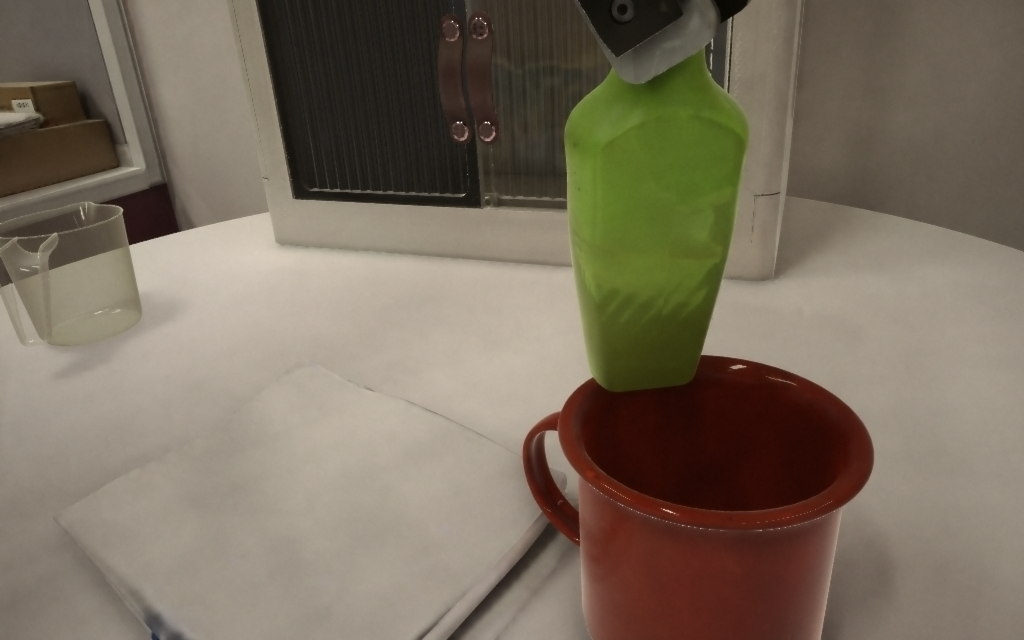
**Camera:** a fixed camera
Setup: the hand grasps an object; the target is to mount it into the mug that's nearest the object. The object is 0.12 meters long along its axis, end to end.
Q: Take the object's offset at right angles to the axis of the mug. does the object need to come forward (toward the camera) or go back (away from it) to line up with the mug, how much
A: forward, 7 mm
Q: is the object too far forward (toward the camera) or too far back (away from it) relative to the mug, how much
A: too far back, 7 mm
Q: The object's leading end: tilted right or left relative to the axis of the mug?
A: left
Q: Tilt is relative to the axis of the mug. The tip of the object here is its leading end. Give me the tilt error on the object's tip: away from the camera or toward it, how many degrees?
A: Away from the camera, 15°
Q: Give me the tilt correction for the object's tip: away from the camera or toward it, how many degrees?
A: Toward the camera, 15°
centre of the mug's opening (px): [707, 420]
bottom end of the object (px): [641, 363]
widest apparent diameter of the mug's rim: 287 px
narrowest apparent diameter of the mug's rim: 148 px
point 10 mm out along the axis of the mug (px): [709, 392]
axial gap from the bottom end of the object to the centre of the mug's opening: 15 mm
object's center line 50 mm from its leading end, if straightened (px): [643, 206]
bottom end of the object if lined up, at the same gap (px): [710, 378]
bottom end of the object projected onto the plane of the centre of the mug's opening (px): [640, 404]
